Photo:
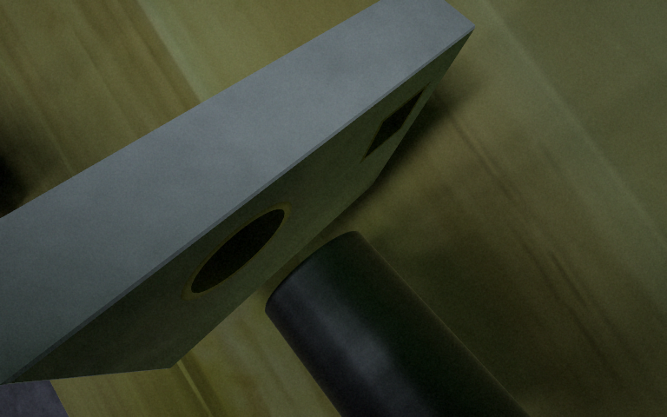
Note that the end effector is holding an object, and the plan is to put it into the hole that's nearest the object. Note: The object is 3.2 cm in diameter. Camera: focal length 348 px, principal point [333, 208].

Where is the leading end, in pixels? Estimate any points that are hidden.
[314, 271]
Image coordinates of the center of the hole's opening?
[241, 250]
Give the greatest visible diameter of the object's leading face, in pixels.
124
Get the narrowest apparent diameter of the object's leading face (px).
28
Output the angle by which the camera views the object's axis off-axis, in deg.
77
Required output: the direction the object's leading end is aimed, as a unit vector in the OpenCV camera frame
[-0.64, -0.70, 0.32]
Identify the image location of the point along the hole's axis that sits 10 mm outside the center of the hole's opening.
[265, 276]
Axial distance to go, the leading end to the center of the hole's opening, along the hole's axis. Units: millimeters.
18.9 mm
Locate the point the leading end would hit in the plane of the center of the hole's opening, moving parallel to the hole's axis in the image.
[265, 221]
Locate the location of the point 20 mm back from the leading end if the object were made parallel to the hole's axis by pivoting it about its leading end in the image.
[368, 327]
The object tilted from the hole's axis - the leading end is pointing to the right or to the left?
Right
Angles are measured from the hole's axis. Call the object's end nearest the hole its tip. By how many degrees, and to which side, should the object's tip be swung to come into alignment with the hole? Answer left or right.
5 degrees, left
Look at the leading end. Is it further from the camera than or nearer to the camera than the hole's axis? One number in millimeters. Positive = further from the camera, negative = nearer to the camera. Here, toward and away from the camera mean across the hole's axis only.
-5.8
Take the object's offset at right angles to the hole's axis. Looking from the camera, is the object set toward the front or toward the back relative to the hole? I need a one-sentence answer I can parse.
It is set toward the front.
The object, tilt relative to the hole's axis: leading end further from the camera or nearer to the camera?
Further
